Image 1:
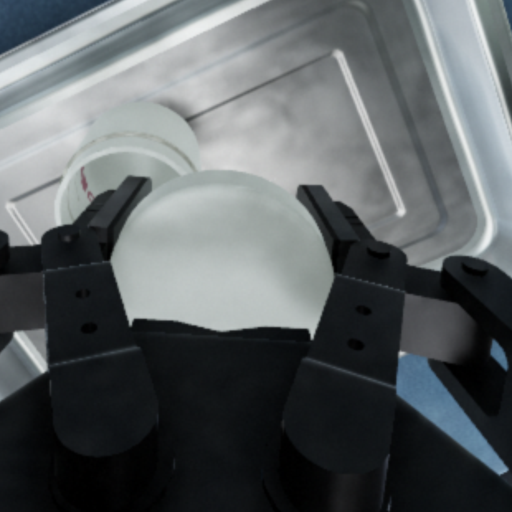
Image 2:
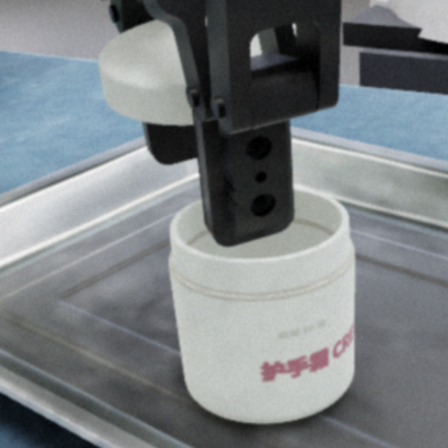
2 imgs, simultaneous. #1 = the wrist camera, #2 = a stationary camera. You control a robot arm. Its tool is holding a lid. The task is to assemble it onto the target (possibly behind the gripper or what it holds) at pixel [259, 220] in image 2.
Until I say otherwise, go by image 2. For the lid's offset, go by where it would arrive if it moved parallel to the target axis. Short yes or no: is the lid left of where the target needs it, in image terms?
Yes

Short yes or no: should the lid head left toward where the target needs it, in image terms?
No

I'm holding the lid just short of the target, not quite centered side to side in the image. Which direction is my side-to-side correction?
Rightward.

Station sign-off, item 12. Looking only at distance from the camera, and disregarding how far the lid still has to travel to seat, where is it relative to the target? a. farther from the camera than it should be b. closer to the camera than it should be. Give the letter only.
a

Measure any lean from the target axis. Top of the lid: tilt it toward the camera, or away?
Away

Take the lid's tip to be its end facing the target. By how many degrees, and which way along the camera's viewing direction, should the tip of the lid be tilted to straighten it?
6° toward the camera

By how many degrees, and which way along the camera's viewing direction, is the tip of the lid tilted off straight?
6° away from the camera

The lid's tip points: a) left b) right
b

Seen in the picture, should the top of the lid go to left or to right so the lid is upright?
right

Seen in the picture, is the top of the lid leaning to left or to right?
left
